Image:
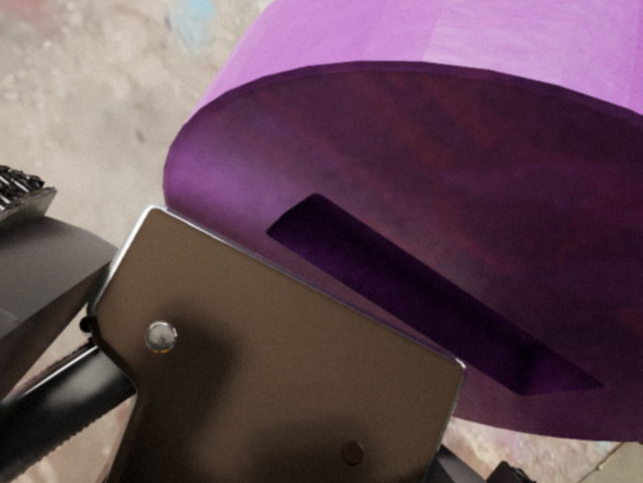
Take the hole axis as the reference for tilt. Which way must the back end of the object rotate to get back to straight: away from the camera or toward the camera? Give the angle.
Toward the camera, 9°
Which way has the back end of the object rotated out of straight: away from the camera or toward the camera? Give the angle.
Away from the camera, 9°
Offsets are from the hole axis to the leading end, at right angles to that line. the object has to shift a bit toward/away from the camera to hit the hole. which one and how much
away, 4.0 mm
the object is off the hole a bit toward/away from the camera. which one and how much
toward, 4.0 mm
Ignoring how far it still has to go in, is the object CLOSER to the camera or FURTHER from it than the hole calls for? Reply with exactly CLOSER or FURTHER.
CLOSER
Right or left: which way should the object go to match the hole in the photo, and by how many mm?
Right, 29.0 mm
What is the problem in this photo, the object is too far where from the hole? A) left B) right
A
